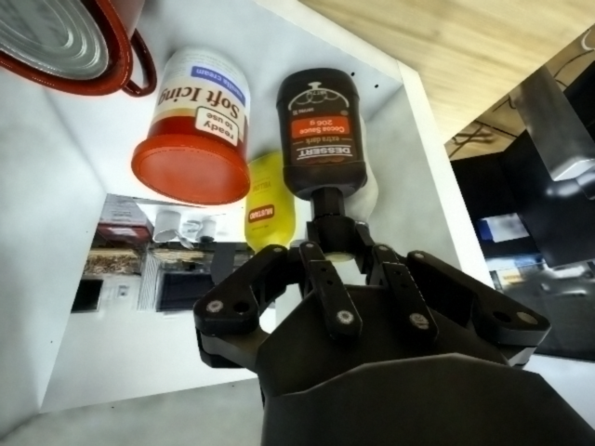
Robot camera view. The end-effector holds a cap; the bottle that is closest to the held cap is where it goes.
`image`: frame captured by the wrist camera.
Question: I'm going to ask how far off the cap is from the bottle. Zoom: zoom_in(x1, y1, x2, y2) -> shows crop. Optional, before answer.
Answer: zoom_in(280, 180, 380, 280)
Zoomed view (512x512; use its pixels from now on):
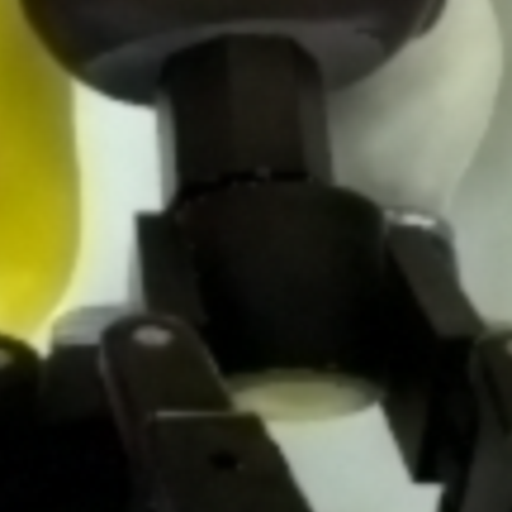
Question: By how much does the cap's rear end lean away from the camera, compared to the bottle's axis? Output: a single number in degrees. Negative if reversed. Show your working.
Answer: If it were straight, the cap would be seen about 70° from end-on
It's seen about 65° from end-on
Its rear end leans 70 - 65 = 5° nearer to the camera, so its leading end points further from the camera
Answer: -5
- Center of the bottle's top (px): (248, 203)
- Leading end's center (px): (277, 227)
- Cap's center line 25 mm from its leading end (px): (284, 390)
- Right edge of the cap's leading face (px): (386, 222)
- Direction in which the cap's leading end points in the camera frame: [0.03, -0.91, 0.42]
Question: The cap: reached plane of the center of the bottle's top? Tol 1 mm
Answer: No
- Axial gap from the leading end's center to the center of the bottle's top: 4.7 mm
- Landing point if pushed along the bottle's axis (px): (274, 198)
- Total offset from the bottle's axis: 4.1 mm
